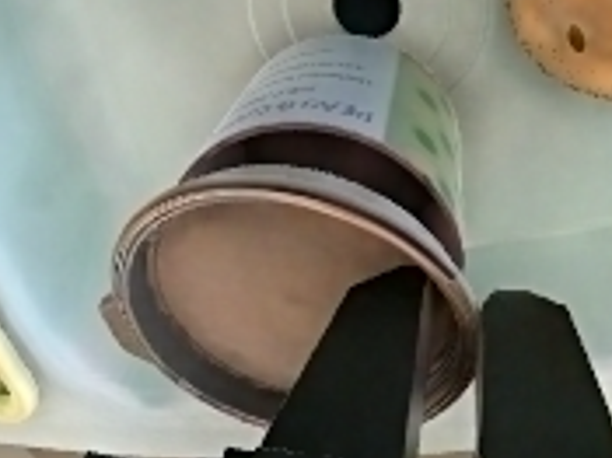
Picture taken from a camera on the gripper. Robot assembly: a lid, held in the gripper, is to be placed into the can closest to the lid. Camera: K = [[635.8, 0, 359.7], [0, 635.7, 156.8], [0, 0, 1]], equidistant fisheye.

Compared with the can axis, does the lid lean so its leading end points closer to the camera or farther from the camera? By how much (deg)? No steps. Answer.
Closer, 6.0 degrees

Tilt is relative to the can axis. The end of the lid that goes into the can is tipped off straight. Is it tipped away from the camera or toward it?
toward

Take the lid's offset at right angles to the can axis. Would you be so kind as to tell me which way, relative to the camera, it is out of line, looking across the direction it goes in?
Toward the camera
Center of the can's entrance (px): [310, 260]
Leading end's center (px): [298, 300]
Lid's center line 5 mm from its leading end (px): [292, 320]
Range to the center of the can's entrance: 13.2 cm
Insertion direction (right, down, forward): [0.12, -0.47, 0.88]
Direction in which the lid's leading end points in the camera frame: [0.16, -0.55, 0.82]
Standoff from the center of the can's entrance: 19 mm
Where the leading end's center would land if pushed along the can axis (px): [317, 240]
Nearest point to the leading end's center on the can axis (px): [291, 321]
